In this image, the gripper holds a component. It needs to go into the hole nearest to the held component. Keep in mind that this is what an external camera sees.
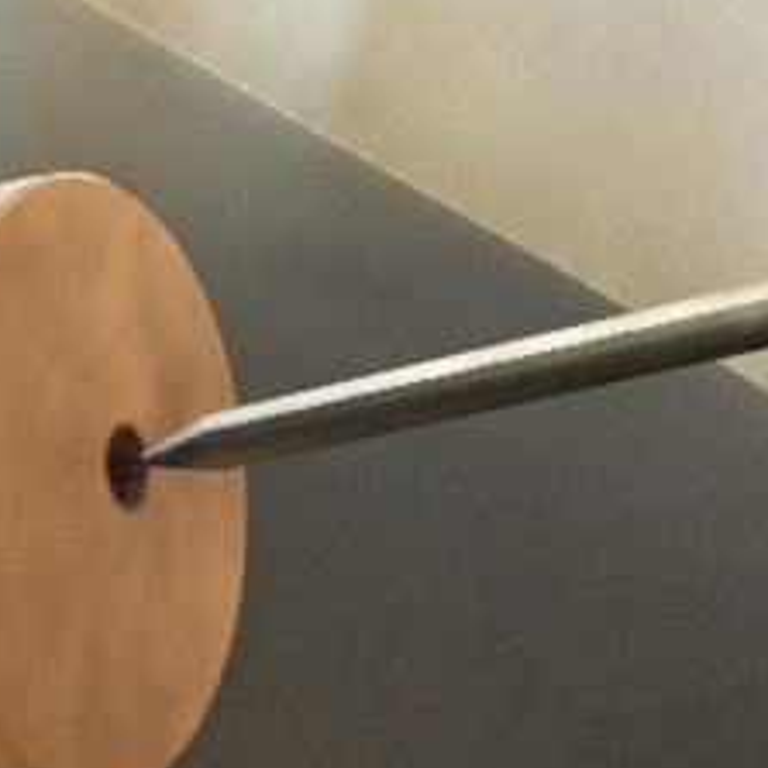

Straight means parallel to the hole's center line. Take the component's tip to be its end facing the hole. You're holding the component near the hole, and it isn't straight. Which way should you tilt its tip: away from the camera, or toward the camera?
toward
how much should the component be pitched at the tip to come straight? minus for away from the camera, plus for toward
+2°
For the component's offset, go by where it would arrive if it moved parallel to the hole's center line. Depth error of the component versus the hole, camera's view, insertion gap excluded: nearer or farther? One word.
farther
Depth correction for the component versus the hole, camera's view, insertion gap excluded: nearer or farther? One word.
nearer
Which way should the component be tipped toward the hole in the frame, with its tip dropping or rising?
rising
